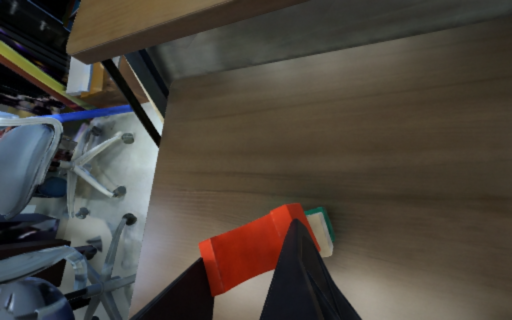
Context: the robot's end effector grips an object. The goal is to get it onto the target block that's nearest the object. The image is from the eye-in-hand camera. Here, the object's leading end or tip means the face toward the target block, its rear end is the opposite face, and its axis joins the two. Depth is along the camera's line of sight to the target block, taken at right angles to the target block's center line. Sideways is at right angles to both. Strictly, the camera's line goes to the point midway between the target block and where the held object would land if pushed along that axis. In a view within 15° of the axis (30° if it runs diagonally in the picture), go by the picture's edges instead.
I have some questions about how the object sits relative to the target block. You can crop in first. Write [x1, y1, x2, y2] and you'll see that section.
[170, 120, 370, 320]
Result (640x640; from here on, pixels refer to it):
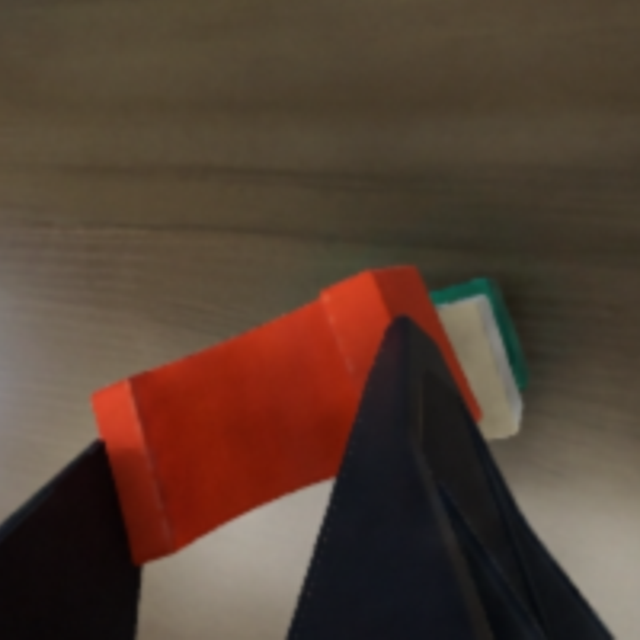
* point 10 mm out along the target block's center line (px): (354, 399)
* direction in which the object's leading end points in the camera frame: [0.44, 0.17, 0.88]
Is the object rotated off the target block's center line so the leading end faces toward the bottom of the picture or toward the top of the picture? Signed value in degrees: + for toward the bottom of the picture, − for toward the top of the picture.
0
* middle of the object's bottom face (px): (313, 389)
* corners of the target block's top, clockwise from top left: (236, 357), (476, 295), (522, 436), (263, 484)
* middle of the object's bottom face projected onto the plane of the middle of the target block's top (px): (349, 374)
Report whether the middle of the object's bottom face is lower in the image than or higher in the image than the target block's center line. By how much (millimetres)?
5.3 mm higher
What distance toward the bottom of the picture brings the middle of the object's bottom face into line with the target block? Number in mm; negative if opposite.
5.3
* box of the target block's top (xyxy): [236, 295, 522, 484]
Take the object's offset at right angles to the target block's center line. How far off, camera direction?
1.8 mm too far from the camera.
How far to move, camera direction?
1.8 mm toward the camera.
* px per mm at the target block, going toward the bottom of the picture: 4.7
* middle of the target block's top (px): (366, 393)
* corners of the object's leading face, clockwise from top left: (175, 367), (415, 262), (484, 417), (217, 508)
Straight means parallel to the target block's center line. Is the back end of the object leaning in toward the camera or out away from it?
away
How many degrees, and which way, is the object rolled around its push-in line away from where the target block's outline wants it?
7° counterclockwise.
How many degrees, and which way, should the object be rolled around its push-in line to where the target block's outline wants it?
7° clockwise.
